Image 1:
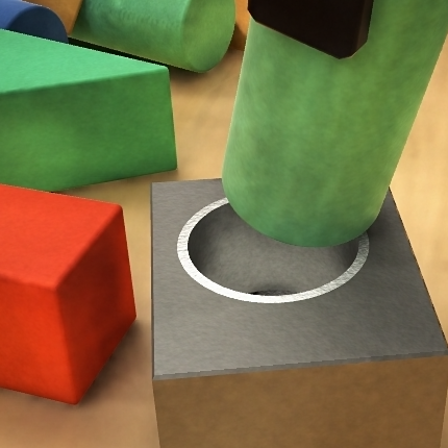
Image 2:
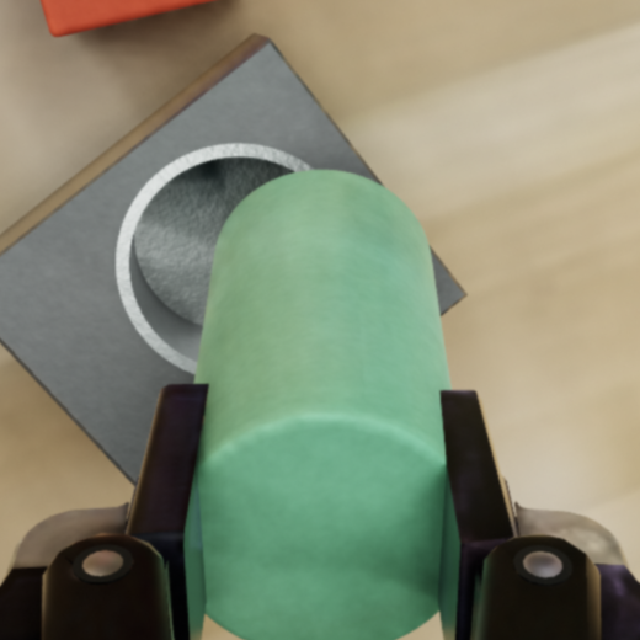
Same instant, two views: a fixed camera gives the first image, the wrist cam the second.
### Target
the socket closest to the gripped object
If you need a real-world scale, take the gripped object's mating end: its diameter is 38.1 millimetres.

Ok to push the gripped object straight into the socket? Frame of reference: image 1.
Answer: Not yet. Tilt the gripped object's back end 11° left and 14° away from the camera, pivoting on its leading end. Shift the gripped object 6.7 mm left and 12.4 mm towards the camera. Then slide it straight in.

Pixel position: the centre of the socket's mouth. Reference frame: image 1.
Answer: (273, 241)

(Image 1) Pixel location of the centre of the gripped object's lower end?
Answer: (301, 186)

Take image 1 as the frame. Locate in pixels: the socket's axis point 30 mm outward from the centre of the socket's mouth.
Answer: (271, 126)

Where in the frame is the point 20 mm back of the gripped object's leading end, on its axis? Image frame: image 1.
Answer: (319, 124)

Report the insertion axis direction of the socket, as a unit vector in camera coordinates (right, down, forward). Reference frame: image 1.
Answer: [0.01, 0.80, 0.60]

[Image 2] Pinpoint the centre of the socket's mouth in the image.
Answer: (240, 265)

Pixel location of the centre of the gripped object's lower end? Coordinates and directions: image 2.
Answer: (323, 267)

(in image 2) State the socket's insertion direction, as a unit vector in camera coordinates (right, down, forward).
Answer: [-0.19, -0.25, 0.95]

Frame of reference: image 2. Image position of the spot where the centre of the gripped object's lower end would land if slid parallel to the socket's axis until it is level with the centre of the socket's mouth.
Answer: (319, 259)

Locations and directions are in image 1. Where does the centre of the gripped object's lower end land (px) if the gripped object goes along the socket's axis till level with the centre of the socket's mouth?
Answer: (301, 210)
